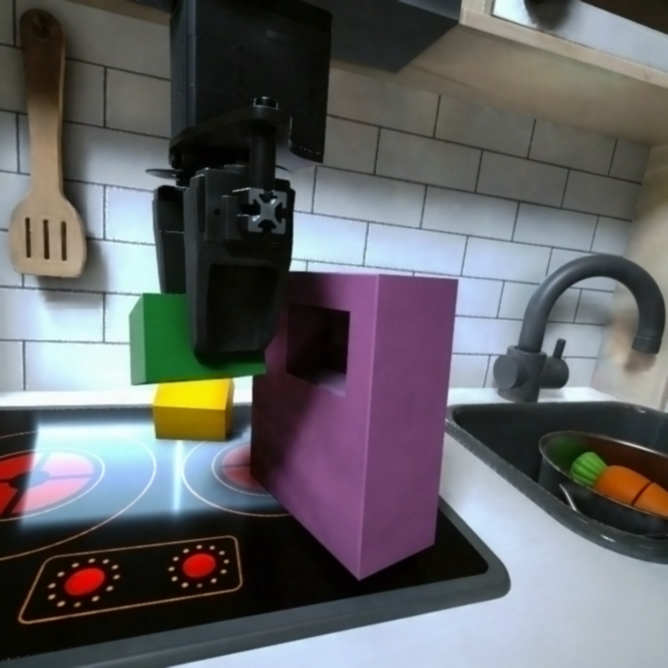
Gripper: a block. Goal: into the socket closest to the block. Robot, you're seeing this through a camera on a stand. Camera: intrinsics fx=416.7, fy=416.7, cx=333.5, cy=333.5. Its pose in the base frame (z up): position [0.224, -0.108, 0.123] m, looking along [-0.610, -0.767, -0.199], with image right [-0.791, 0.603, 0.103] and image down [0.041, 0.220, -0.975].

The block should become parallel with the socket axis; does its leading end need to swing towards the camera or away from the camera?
Away
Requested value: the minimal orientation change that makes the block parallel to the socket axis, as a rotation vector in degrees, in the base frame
[0, 0, 4]
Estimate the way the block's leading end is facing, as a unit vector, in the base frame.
[-0.99, 0.11, 0.00]
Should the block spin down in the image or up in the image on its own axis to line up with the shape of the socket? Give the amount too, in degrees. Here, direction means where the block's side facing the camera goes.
Down, 15.3°
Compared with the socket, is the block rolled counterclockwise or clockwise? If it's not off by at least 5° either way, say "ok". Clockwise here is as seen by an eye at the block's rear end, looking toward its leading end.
Counterclockwise
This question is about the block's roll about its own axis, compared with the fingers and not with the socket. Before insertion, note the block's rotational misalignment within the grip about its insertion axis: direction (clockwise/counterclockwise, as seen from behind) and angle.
Counterclockwise, 20.6°
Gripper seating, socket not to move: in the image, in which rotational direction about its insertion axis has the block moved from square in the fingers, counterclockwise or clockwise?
Counterclockwise
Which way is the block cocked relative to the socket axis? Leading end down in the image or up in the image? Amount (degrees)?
Down, 1.2°
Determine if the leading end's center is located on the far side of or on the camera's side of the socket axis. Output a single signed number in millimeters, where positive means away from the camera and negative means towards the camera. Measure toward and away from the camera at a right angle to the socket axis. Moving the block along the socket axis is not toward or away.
9.2
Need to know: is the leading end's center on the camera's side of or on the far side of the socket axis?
Far side
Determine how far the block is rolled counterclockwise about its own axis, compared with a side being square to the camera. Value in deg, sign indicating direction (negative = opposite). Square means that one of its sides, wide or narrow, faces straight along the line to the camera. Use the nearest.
6.0
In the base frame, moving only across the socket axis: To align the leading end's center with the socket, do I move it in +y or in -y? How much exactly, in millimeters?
+y, 9.7 mm
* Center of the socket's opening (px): [314, 345]
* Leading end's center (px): [244, 341]
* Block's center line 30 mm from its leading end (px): [157, 343]
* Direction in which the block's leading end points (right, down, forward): [0.85, -0.01, 0.53]
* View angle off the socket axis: 57.3°
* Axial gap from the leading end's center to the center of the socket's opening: 24.9 mm
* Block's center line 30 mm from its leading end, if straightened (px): [159, 345]
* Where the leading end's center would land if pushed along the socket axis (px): [301, 338]
